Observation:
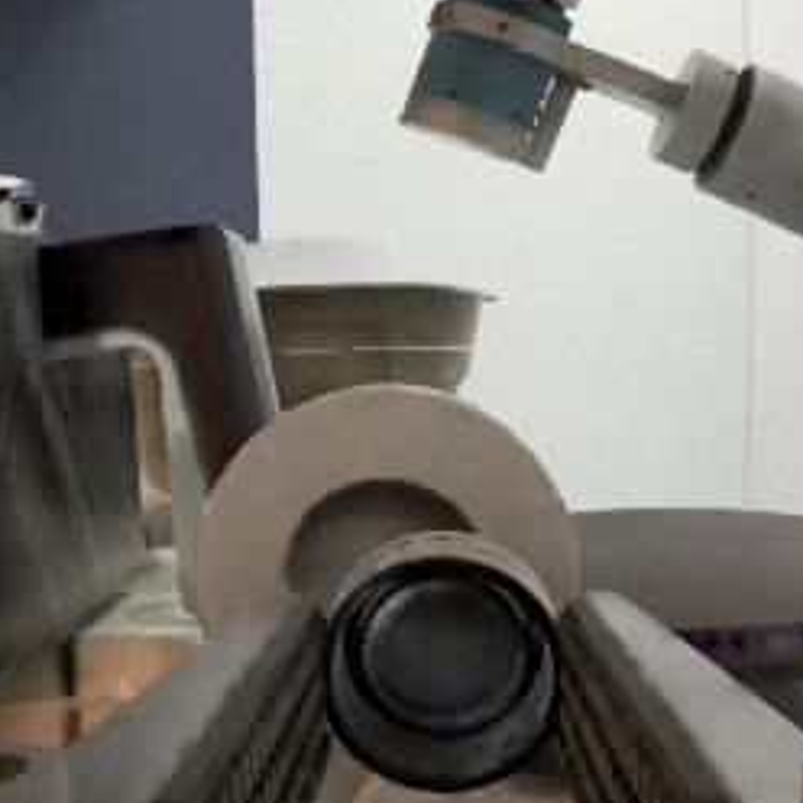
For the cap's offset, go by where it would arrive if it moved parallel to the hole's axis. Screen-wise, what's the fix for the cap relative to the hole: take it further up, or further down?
Take it further up on the screen.

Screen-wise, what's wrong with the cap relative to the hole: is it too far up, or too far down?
It's too far down on the screen.

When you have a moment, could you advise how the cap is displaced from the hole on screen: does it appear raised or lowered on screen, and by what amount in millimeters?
Lowered, 3 mm

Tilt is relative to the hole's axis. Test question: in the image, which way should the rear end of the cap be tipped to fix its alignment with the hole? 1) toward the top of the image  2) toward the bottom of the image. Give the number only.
1

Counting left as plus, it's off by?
-8 mm

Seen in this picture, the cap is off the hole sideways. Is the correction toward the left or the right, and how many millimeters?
Toward the left, 8 mm

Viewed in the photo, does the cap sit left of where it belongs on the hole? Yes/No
No
